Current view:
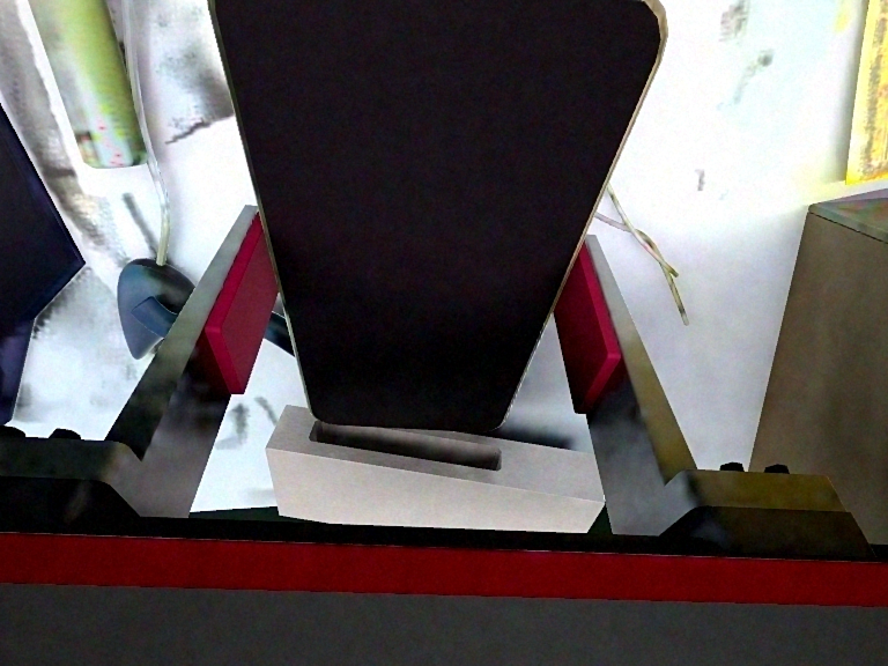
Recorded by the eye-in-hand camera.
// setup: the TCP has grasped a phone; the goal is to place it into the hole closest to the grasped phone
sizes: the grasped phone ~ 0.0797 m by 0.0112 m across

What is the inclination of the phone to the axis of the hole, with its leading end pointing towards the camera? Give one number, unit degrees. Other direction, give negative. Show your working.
Leading end at [408, 419]
50 mm back along its center line: [414, 351]
If it were straight, that would be at [416, 330]
The difference has a component of 18.7 px closer to the camera
At about 1.89 px/mm, that's 18.7 / 1.89 = 9.9 mm
Its back end leans asin(9.9 / 50) = 11° that way, so its leading end points farther from the camera
=> -11

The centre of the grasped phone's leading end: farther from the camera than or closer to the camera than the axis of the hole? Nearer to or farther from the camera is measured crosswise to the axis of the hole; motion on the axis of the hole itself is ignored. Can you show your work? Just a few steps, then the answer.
Leading end at [408, 419], hole at [406, 444]
Gap along the axis ≈ 5.4 mm
Pushed straight in, it lands at [407, 426]
Its miss has a component of 17.1 px farther from the camera
Scale that way ≈ 1.91 px/mm
Offset = 17.1 / 1.91 = 9.0 mm
=> Farther

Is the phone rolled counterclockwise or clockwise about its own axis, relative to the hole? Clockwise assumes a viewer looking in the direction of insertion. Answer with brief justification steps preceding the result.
Across its leading end, its midline runs from [327, 414] to [486, 423]
Matched to the hole, that would run from [329, 405] to [486, 432]
So it's rolled about 7° counterclockwise
=> Counterclockwise
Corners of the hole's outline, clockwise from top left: [316, 417], [501, 447], [501, 471], [307, 440]
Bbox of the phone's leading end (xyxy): [326, 404, 486, 433]
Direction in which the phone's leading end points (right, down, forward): [-0.10, 0.61, 0.79]
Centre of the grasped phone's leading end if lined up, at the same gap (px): [407, 436]
